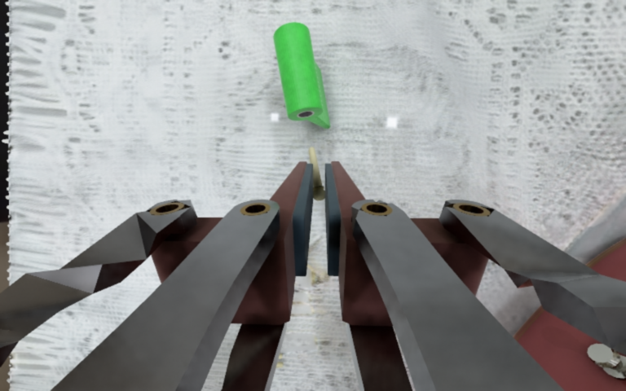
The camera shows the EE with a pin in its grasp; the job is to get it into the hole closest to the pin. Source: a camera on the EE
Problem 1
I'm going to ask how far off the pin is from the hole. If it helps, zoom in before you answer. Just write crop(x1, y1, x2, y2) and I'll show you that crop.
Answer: crop(270, 100, 380, 210)
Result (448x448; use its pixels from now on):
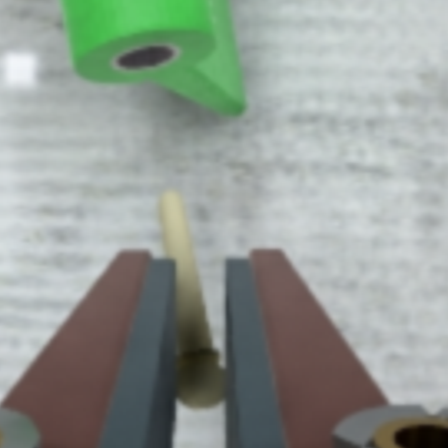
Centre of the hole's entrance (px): [145, 58]
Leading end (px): [169, 194]
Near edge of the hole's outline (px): [144, 47]
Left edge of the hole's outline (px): [116, 63]
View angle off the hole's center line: 72°
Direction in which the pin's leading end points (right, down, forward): [-0.16, -0.97, 0.18]
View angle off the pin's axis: 67°
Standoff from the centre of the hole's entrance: 19.1 mm
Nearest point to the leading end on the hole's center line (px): [170, 196]
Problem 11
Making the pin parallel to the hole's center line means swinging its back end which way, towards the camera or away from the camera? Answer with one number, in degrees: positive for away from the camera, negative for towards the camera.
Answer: +13
